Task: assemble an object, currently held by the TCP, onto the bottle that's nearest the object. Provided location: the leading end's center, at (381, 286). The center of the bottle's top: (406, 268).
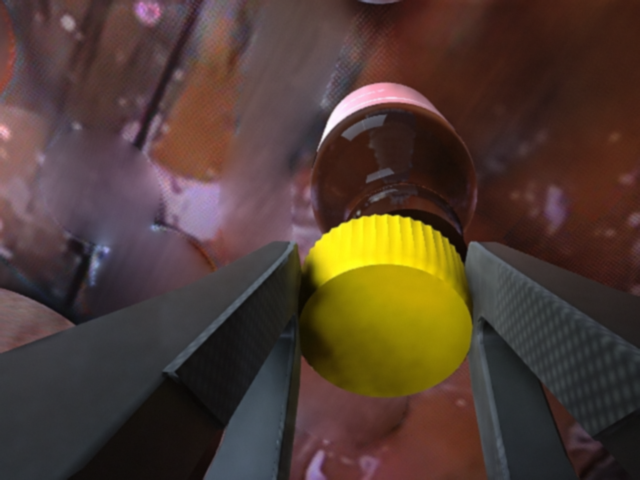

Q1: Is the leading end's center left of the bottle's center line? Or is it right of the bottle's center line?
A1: left
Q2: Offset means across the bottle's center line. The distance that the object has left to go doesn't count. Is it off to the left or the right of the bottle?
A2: left
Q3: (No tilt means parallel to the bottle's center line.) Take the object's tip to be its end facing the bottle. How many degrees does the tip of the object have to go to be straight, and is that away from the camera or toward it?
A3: 10°, away from the camera
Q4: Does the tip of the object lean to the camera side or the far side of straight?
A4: It leans to the camera side, by 10°.
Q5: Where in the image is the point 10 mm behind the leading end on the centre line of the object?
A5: (383, 320)
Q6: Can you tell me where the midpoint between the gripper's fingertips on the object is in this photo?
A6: (382, 274)
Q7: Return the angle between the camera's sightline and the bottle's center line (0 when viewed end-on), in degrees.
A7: 25
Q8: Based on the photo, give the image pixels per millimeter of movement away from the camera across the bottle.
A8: 4.5
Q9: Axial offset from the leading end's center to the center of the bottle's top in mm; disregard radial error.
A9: 8.5 mm
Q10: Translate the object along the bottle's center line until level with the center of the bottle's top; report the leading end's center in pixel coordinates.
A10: (380, 268)
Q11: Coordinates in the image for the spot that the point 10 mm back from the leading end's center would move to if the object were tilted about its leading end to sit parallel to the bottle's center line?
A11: (383, 312)
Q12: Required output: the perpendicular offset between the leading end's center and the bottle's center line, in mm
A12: 5.3
